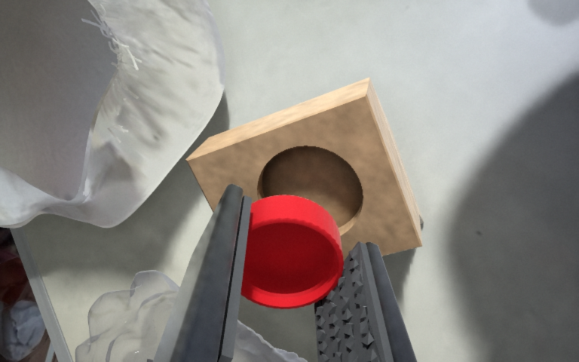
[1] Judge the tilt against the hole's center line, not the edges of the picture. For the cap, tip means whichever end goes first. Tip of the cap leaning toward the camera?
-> Yes

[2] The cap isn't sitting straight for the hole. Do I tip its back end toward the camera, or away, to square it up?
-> Toward

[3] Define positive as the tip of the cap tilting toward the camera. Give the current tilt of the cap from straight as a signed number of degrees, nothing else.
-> 3

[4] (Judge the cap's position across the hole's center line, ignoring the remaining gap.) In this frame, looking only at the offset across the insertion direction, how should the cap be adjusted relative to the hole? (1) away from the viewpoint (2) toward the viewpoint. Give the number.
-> 1

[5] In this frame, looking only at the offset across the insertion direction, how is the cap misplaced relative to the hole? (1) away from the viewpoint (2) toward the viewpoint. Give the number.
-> 2

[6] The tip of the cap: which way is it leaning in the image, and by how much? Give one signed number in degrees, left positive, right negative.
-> 12°

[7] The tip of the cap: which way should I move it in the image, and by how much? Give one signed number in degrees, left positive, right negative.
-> -12°

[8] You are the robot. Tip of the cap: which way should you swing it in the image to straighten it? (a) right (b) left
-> a

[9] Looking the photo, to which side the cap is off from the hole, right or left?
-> Left

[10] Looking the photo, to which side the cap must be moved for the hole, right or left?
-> Right
